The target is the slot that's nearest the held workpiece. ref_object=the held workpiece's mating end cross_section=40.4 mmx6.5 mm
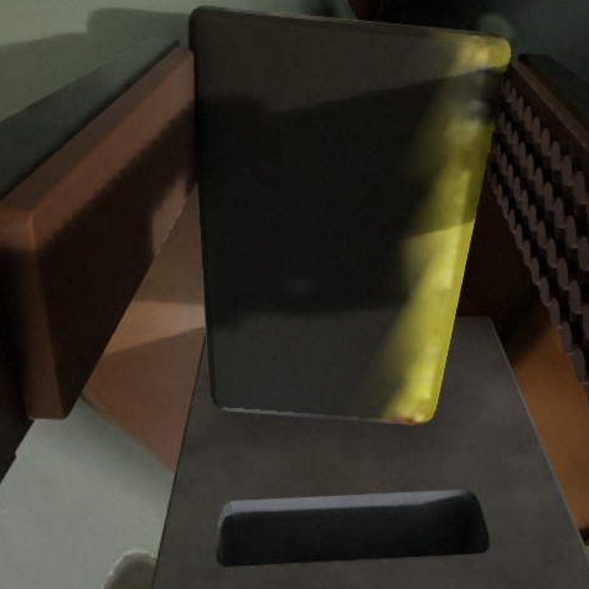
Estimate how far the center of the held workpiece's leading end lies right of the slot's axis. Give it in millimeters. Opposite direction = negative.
-5
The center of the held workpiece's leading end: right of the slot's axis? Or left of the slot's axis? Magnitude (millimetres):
left, 5 mm
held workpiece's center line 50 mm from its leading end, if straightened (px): [320, 142]
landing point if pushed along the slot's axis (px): [323, 485]
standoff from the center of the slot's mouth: 18 mm
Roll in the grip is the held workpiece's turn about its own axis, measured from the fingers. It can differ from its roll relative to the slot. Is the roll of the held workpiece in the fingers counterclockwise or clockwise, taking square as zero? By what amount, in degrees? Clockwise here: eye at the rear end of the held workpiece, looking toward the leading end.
0 degrees
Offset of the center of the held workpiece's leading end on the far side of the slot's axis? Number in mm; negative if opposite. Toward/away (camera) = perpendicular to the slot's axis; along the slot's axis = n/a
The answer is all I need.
+8
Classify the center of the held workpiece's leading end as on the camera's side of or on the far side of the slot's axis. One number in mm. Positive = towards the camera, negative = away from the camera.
-8
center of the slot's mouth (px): [352, 526]
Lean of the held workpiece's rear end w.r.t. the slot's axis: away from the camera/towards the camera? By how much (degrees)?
away, 10 degrees
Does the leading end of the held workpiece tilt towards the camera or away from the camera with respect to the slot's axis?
towards
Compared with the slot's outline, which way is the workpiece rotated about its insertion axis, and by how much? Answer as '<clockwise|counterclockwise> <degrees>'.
clockwise 4
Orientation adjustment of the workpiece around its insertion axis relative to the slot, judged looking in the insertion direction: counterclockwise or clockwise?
counterclockwise
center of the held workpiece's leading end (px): [322, 411]
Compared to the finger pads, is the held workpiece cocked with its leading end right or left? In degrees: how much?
left, 2 degrees
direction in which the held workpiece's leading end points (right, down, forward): [-0.08, 0.97, 0.23]
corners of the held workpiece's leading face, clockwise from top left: [219, 392], [427, 406], [431, 430], [211, 416]
